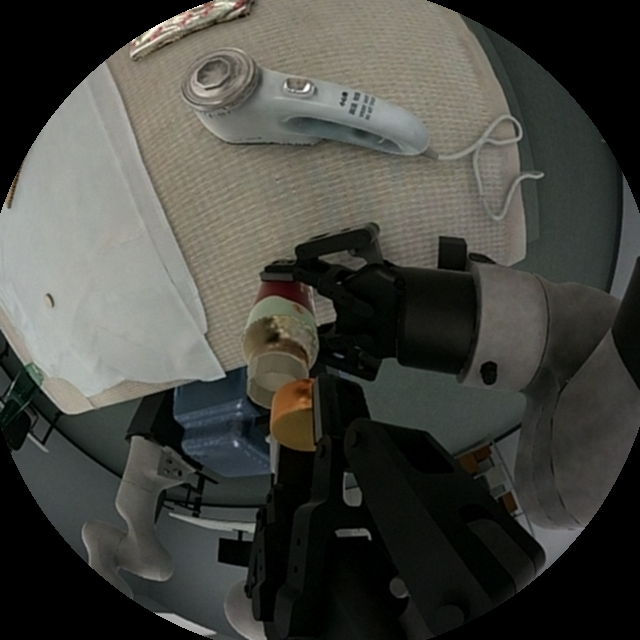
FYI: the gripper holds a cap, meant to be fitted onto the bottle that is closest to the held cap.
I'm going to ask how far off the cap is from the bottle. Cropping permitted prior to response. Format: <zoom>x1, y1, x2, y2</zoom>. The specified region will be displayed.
<zoom>220, 310, 420, 510</zoom>
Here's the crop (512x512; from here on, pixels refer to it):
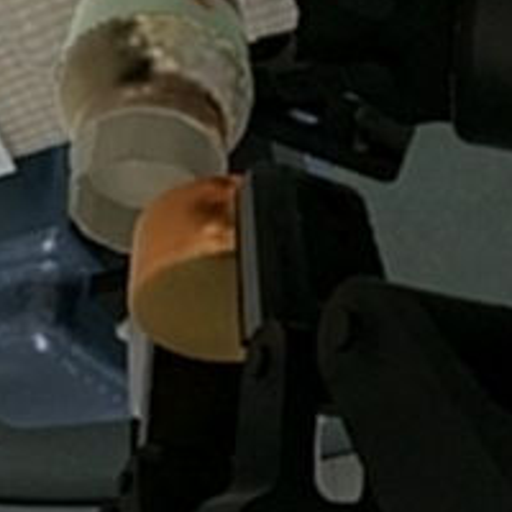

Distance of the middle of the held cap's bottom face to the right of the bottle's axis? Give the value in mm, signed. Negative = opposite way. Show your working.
Leading end at (229, 244), bottle at (145, 210)
Gap along the axis ≈ 7.6 mm
Pushed straight on, it lands at (228, 217)
Its miss has a component of 83.3 px right
Scale that way ≈ 4.53 px/mm
Offset = 83.3 / 4.53 = 18.4 mm
Answer: 18.4

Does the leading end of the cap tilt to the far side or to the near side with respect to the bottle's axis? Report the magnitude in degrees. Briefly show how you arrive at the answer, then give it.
Leading end at (229, 244)
10 mm back along its center line: (230, 280)
If it were straight, that would be at (231, 282)
The difference has a component of 2.4 px to the near side
At about 2.64 px/mm, that's 2.4 / 2.64 = 0.9 mm
Its tail end leans asin(0.9 / 10) = 5° that way, so its leading end points to the far side
Answer: far side, 5 degrees

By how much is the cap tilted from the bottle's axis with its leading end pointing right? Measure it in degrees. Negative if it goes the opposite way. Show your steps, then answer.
Leading end at (229, 244)
10 mm back along its center line: (230, 280)
If it were straight, that would be at (231, 282)
The difference has a component of 1.0 px left
At about 4.95 px/mm, that's 1.0 / 4.95 = 0.2 mm
Its tail end leans asin(0.2 / 10) = 1° that way, so its leading end points right
Answer: 1

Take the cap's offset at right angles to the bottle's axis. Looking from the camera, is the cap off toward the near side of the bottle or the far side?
Far side

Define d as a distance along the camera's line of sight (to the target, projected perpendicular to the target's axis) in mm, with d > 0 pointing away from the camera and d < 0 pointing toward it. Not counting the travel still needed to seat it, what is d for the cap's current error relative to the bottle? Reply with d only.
1.5

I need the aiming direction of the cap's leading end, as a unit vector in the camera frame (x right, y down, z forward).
[-0.06, -0.46, 0.89]
